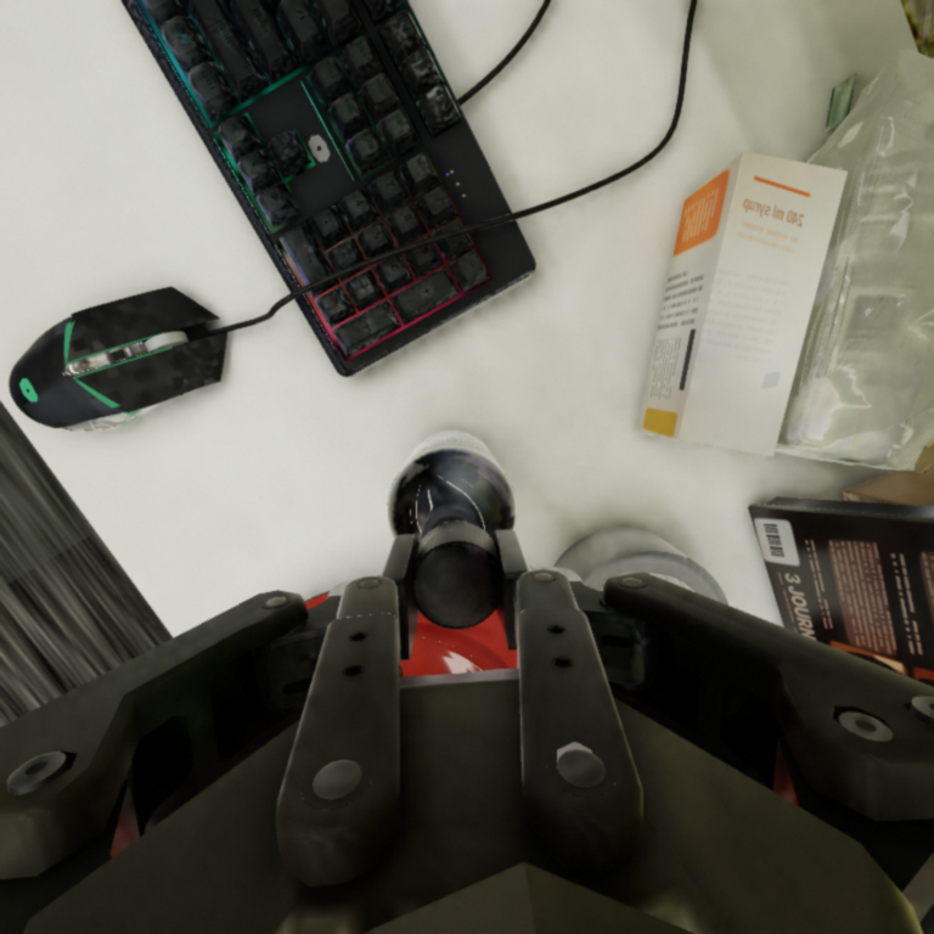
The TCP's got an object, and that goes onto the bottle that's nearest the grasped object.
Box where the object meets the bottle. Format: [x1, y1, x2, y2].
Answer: [390, 520, 530, 660]
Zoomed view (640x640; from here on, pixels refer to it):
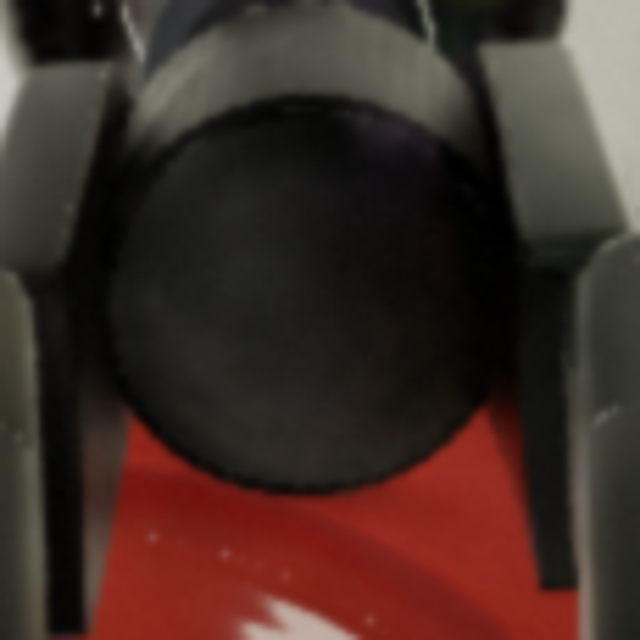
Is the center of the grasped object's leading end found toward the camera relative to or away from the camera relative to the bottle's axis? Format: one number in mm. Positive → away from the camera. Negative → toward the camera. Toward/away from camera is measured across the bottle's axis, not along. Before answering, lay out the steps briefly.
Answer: Leading end at (306, 185), bottle at (279, 77)
Gap along the axis ≈ 24.5 mm
Pushed straight on, it lands at (303, 79)
Its miss has a component of 2.2 px away from the camera
Scale that way ≈ 11.77 px/mm
Offset = 2.2 / 11.77 = 0.2 mm
Final answer: 0.2
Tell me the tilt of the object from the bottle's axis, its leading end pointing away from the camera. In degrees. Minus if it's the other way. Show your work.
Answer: If it were straight, the object would be seen about 20° from end-on
It's seen about 20° from end-on
Its rear end leans 20 - 20 = 0°
Final answer: 0
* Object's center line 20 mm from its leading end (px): (309, 298)
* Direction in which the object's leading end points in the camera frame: [-0.03, -0.14, 0.99]
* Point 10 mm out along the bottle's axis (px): (278, 116)
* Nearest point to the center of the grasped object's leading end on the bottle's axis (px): (278, 183)
